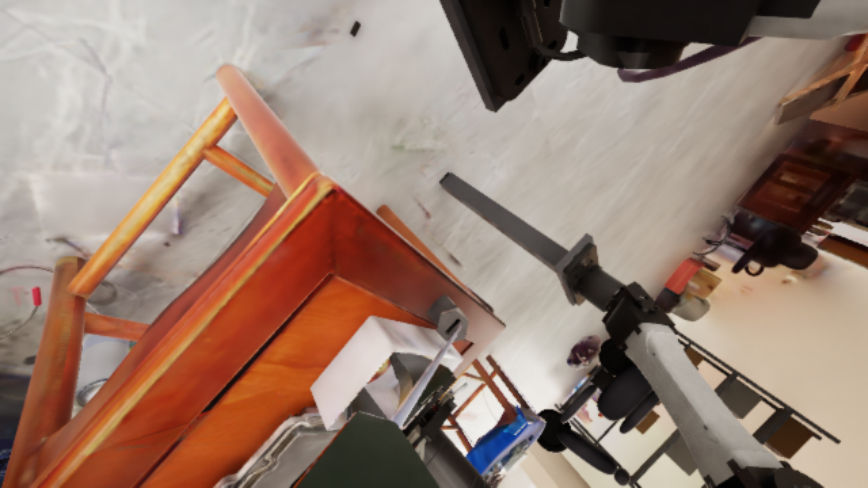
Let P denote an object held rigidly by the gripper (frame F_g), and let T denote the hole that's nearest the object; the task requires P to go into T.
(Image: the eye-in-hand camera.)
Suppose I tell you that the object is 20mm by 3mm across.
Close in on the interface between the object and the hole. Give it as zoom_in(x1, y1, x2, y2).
zoom_in(370, 250, 510, 390)
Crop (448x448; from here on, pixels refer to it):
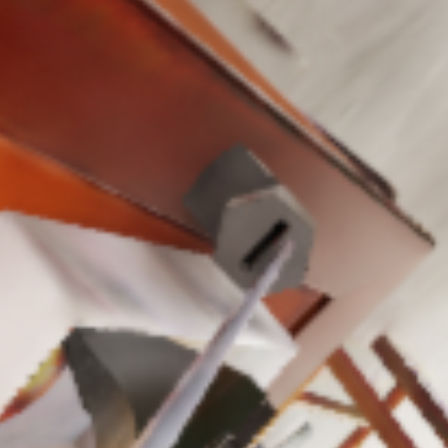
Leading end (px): (271, 266)
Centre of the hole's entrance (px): (263, 246)
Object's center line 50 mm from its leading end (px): (255, 290)
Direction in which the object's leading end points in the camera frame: [0.15, 0.14, 0.98]
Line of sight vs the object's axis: 9°
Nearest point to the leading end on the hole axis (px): (262, 247)
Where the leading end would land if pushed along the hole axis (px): (271, 265)
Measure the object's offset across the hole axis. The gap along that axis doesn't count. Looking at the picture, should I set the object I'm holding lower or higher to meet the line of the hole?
higher
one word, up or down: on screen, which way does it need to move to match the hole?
up
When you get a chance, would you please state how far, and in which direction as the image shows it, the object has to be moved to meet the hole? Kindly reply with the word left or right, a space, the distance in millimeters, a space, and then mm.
left 2.7 mm
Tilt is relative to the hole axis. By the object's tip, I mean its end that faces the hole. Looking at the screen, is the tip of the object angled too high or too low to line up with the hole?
Too low
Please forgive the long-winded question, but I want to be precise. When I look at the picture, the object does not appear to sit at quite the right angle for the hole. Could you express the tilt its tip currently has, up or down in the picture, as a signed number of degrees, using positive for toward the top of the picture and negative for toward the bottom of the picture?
-2°
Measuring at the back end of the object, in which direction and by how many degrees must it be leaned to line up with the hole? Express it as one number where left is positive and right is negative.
-3°
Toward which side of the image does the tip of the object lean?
Right
